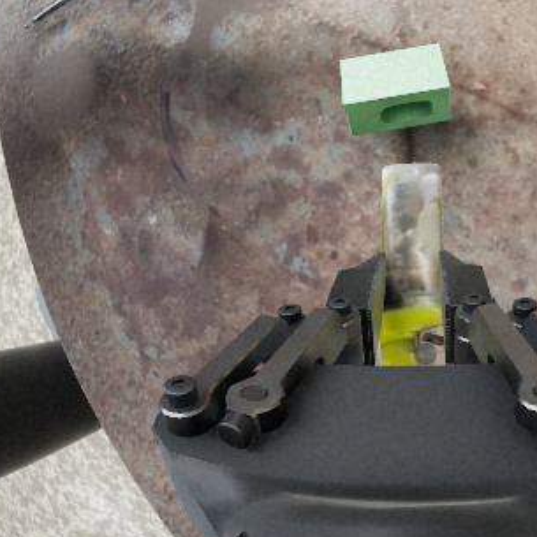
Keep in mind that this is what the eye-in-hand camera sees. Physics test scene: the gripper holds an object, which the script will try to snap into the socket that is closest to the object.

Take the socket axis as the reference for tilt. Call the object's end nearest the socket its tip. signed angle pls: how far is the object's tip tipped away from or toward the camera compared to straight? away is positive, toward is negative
-3°

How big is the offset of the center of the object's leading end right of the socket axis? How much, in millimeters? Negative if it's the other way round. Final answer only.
-2.5

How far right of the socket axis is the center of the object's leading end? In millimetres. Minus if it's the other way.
-2.5

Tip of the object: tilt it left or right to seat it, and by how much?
Left by 6°

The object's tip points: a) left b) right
b
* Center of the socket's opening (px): [407, 112]
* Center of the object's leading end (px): [410, 168]
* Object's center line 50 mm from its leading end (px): [413, 283]
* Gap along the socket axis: 30.5 mm
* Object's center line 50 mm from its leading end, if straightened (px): [427, 280]
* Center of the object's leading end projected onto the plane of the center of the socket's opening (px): [401, 113]
